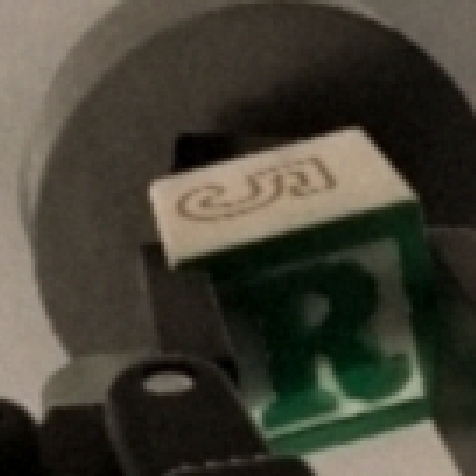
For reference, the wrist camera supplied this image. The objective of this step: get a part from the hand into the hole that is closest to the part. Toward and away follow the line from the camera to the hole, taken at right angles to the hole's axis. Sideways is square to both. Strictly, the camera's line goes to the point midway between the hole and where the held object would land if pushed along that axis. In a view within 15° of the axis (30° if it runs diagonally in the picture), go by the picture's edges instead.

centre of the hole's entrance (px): (273, 238)
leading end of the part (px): (277, 252)
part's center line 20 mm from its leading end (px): (302, 307)
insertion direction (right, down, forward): [-0.06, -0.28, 0.96]
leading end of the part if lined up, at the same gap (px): (289, 270)
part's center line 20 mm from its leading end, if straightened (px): (306, 307)
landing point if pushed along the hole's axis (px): (261, 220)
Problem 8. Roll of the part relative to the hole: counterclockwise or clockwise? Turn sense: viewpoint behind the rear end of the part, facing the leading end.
counterclockwise
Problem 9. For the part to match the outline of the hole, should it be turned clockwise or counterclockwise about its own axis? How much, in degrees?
18° clockwise
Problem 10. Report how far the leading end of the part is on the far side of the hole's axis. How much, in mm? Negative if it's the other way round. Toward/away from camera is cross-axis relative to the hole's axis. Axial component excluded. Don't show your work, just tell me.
-3.4
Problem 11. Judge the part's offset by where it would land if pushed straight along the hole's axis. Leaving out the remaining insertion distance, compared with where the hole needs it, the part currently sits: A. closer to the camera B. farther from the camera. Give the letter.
A
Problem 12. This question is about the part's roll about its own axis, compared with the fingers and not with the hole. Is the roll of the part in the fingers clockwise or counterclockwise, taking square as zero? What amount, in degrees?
13° counterclockwise
